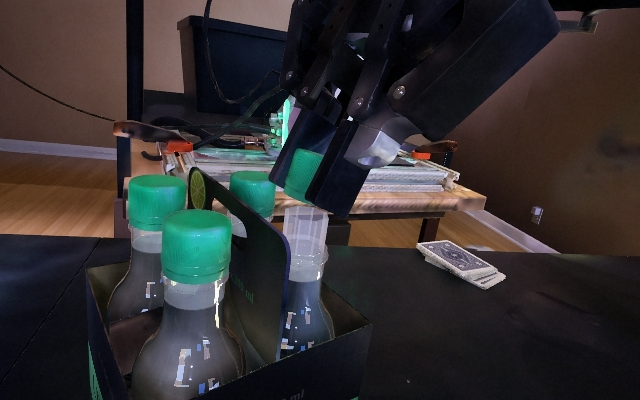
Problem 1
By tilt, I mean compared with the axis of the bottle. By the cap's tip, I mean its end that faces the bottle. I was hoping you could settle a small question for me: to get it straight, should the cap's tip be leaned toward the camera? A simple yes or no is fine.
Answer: No
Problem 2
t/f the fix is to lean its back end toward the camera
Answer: true
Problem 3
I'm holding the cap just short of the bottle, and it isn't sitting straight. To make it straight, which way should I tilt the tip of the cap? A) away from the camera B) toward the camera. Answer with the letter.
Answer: A
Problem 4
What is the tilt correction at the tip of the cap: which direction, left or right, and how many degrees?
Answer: Right, 10°
